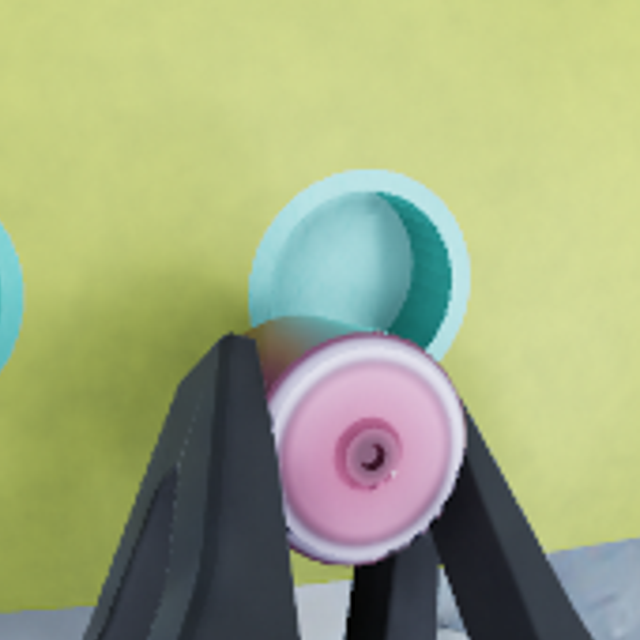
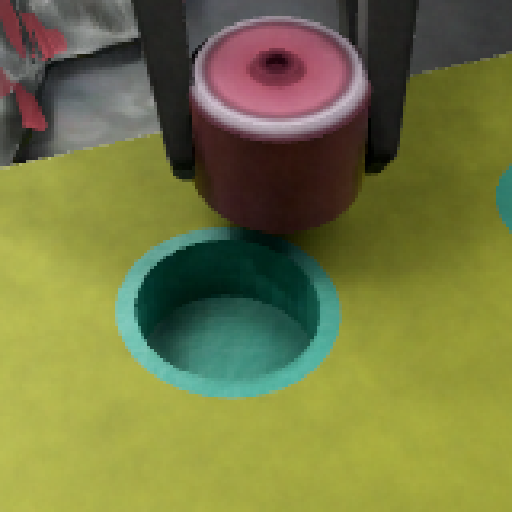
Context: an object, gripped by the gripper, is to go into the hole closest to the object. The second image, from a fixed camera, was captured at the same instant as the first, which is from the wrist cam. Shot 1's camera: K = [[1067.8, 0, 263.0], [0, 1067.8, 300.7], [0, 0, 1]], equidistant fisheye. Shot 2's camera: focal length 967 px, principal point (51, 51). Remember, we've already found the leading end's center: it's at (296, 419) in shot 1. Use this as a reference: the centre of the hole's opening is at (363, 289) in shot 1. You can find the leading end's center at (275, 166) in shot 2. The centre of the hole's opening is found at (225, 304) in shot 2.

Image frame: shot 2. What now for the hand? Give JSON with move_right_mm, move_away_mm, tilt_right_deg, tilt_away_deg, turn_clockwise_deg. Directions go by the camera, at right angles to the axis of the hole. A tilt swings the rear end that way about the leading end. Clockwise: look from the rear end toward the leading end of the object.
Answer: {"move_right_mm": -8.0, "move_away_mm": -16.8, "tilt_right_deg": -1, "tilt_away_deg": 8, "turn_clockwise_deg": 0}
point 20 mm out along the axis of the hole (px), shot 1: (431, 324)
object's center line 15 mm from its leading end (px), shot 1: (348, 444)
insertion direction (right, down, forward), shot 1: [-0.31, -0.21, 0.93]
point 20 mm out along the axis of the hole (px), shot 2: (219, 201)
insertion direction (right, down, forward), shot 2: [0.14, 0.83, 0.53]
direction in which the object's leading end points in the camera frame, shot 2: [0.14, 0.76, 0.64]
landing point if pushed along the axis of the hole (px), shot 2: (276, 224)
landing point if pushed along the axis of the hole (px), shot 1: (266, 390)
